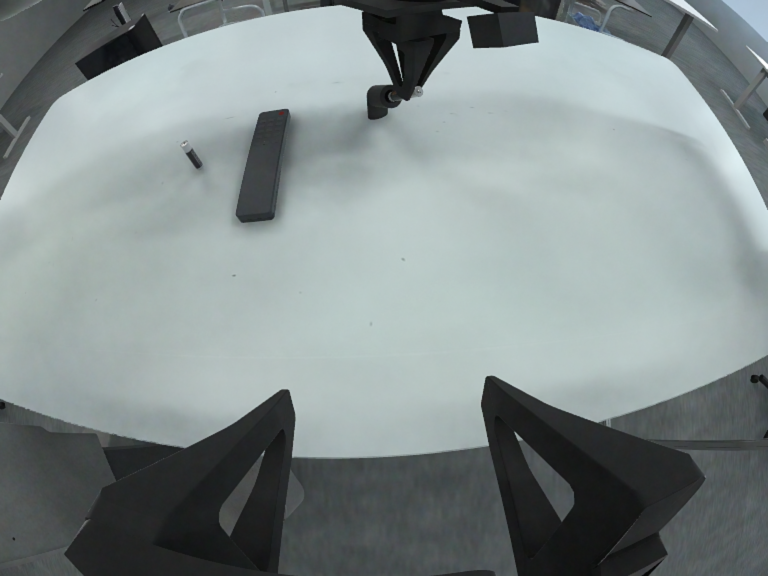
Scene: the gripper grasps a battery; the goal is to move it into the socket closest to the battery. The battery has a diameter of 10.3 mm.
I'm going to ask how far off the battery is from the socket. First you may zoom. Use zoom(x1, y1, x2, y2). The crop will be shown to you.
zoom(330, 40, 430, 140)
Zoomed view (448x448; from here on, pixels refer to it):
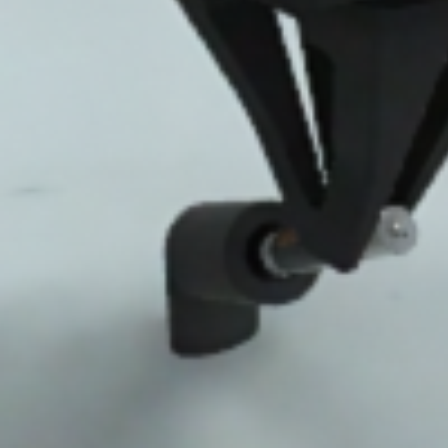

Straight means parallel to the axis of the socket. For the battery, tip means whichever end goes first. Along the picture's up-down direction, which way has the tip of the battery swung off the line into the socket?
Downward

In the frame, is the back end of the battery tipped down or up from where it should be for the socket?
up

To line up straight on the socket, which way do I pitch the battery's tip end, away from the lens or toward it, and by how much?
Away from the lens, 8.7°

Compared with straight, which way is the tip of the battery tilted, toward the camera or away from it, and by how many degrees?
Toward the camera, 8.7°

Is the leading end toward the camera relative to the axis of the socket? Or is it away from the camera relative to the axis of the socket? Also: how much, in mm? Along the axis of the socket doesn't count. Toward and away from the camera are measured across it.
0.2 mm toward

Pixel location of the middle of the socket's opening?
x=275, y=252

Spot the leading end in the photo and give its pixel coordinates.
x=279, y=254

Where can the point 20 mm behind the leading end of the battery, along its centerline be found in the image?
x=331, y=243

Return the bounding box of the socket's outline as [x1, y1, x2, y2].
[244, 221, 305, 284]

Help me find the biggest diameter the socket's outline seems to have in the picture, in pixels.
63

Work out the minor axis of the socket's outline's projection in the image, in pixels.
60

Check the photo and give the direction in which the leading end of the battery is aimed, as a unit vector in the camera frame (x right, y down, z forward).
[-0.53, -0.35, 0.77]

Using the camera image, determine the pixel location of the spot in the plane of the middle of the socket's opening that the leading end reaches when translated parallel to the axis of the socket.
x=274, y=253

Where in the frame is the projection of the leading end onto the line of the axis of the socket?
x=280, y=253
